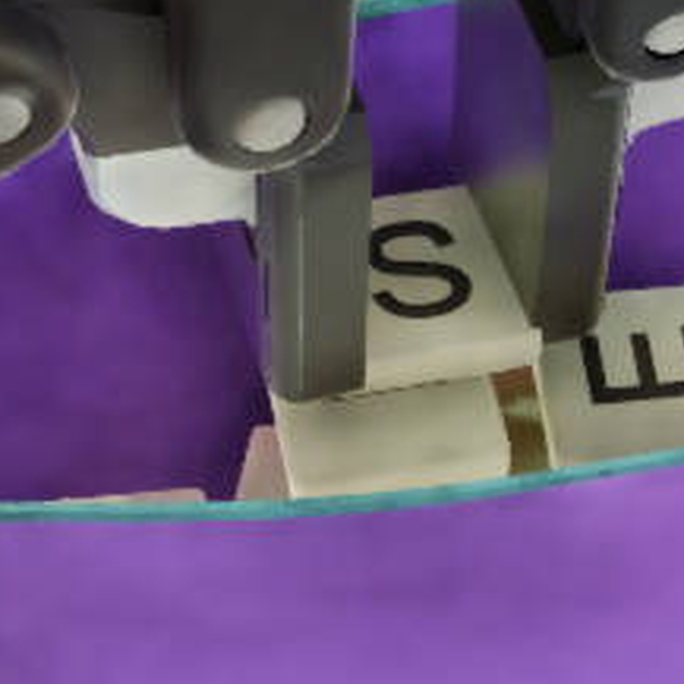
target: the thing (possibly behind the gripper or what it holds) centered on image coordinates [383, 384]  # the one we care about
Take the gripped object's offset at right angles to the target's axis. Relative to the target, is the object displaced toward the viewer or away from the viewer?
Away from the viewer
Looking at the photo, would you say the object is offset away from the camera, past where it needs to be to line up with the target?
Yes
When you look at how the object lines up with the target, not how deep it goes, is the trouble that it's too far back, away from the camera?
Yes
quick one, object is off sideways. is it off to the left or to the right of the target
to the right
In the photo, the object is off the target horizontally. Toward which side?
The right side
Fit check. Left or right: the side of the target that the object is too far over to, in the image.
Right
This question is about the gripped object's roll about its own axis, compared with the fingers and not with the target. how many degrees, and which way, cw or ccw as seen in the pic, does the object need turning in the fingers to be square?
5.1° ccw
